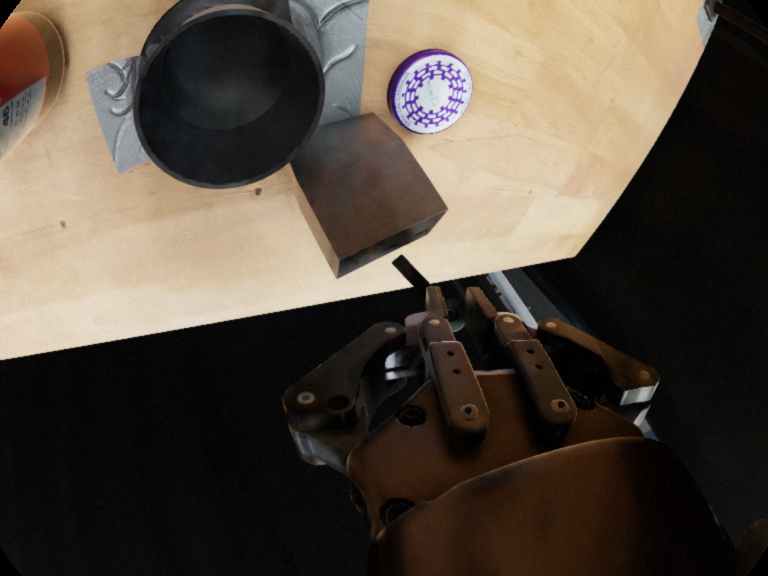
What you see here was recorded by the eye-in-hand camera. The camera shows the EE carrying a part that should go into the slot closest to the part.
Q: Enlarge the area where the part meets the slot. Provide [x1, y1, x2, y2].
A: [350, 210, 450, 310]
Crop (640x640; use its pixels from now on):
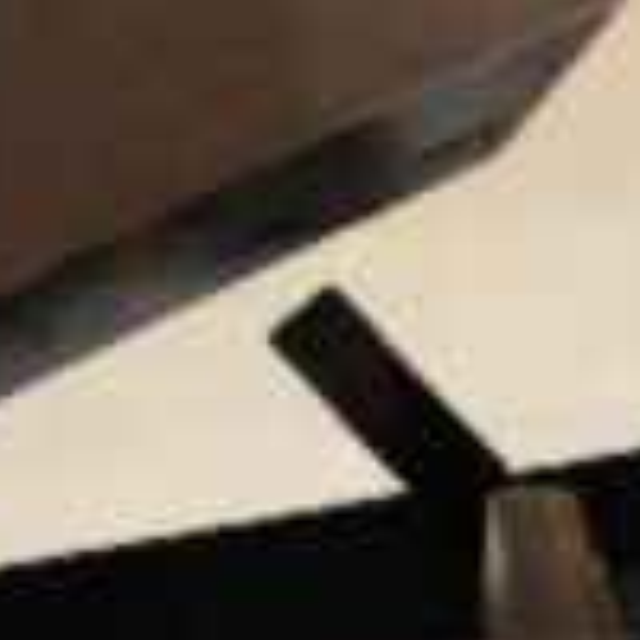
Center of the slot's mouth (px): (252, 242)
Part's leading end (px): (295, 307)
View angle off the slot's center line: 78°
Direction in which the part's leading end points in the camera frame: [-0.68, -0.72, 0.11]
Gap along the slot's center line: 7 mm
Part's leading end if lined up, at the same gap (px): (292, 311)
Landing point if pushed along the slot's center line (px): (255, 238)
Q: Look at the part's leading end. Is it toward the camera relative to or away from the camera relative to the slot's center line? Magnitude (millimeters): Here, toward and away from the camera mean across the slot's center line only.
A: Can't tell exactly from this view: probably between 8 mm toward and 4 mm away. I'd look again from closer, or from another side.
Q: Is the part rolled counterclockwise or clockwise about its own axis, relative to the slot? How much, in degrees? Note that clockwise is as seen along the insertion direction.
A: Can't tell exactly from this view: somewhere between 4° counterclockwise and 37° counterclockwise. A closer look or another angle would help.
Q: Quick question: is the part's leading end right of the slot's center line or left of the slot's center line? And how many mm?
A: 0 mm
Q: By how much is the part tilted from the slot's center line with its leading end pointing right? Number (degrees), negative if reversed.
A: -14
